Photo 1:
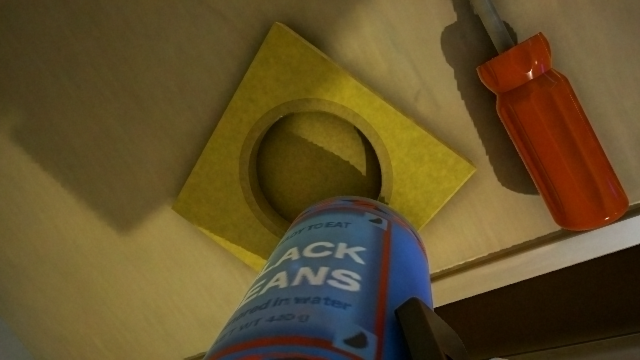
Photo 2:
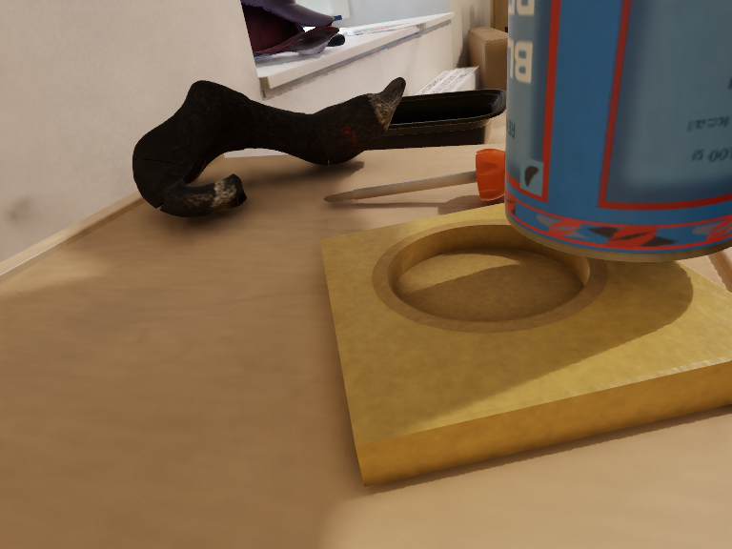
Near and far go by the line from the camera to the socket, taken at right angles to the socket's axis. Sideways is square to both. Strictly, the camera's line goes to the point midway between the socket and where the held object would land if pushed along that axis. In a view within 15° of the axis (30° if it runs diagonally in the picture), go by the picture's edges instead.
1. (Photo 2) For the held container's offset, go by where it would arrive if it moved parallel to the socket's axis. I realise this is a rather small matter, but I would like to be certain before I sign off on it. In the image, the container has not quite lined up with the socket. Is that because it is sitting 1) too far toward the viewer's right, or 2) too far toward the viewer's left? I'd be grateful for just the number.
1
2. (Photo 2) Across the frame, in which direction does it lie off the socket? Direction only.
right
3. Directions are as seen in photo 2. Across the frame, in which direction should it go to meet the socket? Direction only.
left
